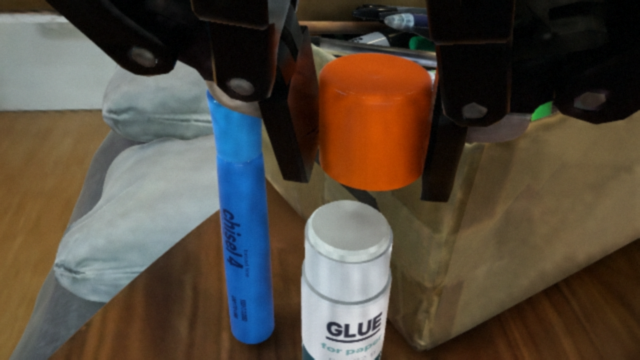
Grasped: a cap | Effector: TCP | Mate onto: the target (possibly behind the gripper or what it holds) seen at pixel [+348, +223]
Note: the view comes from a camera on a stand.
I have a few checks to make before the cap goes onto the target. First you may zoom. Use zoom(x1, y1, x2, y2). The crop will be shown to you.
zoom(250, 60, 500, 310)
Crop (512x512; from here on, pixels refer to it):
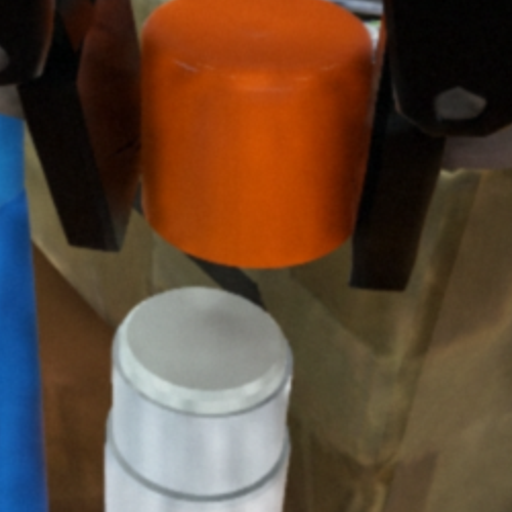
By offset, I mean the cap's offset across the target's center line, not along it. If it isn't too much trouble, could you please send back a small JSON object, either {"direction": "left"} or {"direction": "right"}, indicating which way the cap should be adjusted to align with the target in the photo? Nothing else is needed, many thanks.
{"direction": "left"}
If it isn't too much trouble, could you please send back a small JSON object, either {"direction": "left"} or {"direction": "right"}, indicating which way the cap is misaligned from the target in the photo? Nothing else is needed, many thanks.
{"direction": "right"}
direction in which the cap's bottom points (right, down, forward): [-0.01, 0.82, 0.57]
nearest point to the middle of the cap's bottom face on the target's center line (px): [209, 230]
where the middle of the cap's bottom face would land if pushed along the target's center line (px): [238, 311]
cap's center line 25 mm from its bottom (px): [262, 28]
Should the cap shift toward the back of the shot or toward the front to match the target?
Toward the front
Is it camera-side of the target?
No.
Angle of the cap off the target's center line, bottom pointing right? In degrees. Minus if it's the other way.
1
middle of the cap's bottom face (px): [248, 207]
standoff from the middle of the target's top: 17.9 mm
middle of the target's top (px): [202, 335]
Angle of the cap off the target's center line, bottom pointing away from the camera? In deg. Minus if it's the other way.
-3
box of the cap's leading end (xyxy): [141, 154, 355, 269]
